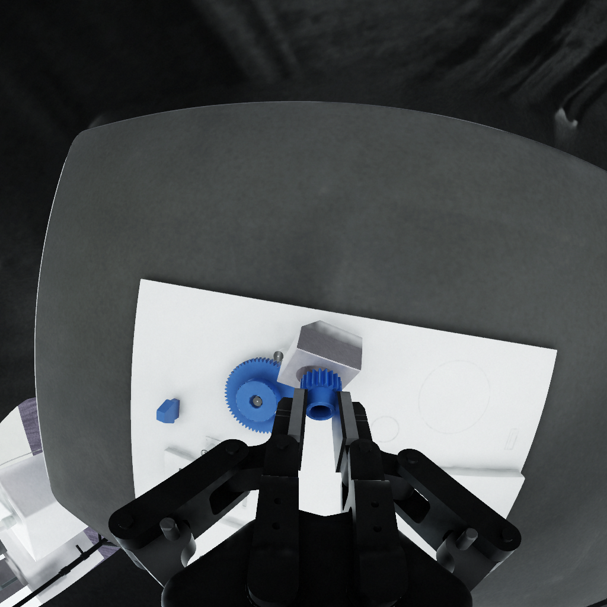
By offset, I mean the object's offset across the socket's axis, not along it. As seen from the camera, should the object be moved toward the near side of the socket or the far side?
far
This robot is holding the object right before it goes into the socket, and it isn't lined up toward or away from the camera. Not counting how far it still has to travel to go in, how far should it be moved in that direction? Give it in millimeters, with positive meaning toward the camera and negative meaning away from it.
-2 mm
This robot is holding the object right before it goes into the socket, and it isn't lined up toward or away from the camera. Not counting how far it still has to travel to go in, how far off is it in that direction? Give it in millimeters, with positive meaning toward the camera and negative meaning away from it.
+2 mm
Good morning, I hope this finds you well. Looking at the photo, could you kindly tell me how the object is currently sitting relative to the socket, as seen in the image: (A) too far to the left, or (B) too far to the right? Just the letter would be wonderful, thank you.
B
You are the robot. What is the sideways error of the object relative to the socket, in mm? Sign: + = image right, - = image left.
+3 mm
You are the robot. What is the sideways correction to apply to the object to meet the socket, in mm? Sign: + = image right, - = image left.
-3 mm
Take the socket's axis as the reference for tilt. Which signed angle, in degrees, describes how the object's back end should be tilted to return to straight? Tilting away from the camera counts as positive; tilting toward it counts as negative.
+10.7°
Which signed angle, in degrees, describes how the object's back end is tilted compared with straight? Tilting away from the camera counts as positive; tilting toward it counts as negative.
-10.7°
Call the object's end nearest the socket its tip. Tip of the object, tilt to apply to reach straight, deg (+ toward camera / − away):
10.7°
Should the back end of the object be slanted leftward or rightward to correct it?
It should be slanted leftward.
